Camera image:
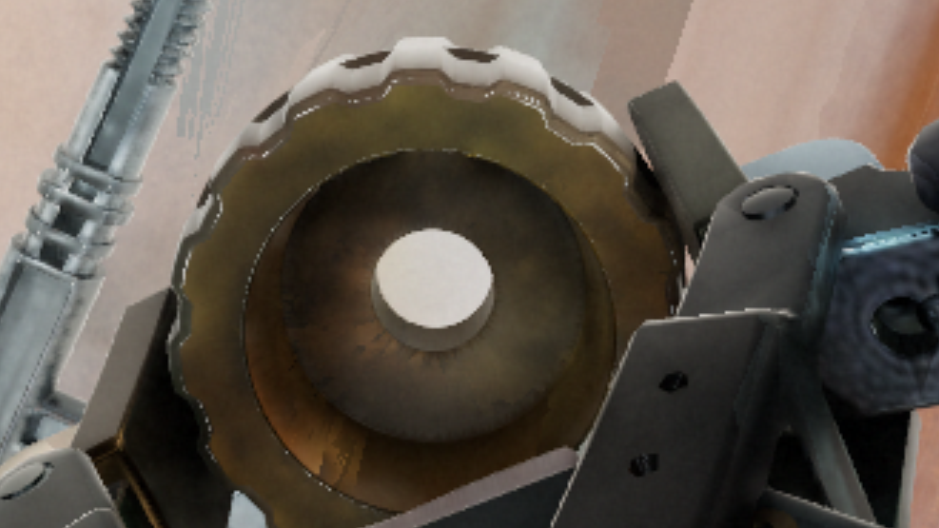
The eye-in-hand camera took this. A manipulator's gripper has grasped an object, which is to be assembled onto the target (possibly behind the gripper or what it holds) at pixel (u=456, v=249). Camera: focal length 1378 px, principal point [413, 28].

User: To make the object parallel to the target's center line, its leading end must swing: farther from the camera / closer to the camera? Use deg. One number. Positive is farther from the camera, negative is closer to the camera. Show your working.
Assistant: If it were straight, the object would be seen about 17° from end-on
It's seen about 13° from end-on
Its rear end leans 17 - 13 = 4° closer to the camera, so its leading end points farther from the camera
=> -4
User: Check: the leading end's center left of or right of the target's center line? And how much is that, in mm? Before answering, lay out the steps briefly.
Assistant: Leading end at [434, 268], target at [456, 249]
Gap along the axis ≈ 9.1 mm
Pushed straight on, it lands at [438, 249]
Its miss has a component of 17.9 px left
Scale that way ≈ 7.25 px/mm
Offset = 17.9 / 7.25 = 2.5 mm
=> Left, 2.5 mm
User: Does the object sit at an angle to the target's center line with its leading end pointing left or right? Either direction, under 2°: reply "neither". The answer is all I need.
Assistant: neither
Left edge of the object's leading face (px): [205, 233]
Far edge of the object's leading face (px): [401, 494]
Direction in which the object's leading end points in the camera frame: [0.04, -0.05, 1.00]
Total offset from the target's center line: 2.5 mm
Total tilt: 4°
